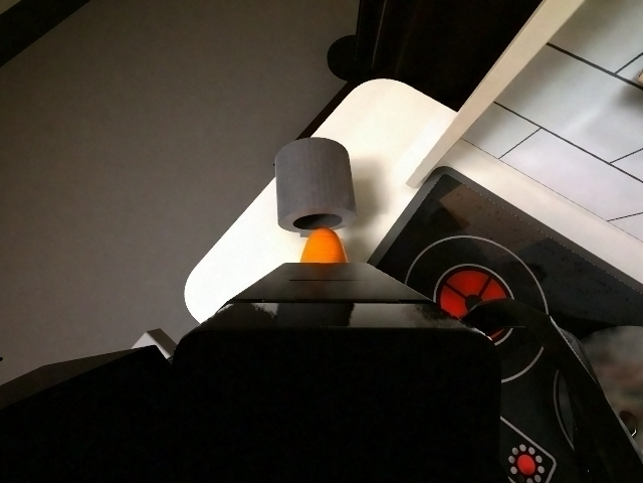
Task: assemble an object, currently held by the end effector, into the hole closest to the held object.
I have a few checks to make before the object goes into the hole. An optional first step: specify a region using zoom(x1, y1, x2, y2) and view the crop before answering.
zoom(250, 160, 370, 280)
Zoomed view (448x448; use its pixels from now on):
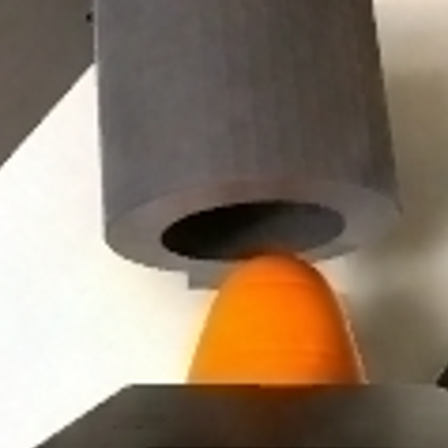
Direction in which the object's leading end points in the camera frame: [0.01, -0.98, 0.22]
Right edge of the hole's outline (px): (347, 225)
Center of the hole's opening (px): (253, 234)
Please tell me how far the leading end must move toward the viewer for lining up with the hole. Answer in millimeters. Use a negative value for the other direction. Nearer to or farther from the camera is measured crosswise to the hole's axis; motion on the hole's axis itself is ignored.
-1.7
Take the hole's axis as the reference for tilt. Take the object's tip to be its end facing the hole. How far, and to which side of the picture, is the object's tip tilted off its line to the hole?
6° to the right
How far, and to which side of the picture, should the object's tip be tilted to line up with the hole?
6° to the left
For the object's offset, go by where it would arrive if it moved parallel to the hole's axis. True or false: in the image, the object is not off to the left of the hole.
True
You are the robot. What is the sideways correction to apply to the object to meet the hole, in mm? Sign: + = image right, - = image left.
-3.7 mm
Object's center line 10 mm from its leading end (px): (276, 313)
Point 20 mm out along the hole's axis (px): (264, 346)
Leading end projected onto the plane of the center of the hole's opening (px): (274, 229)
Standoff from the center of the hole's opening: 4.9 mm
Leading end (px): (277, 256)
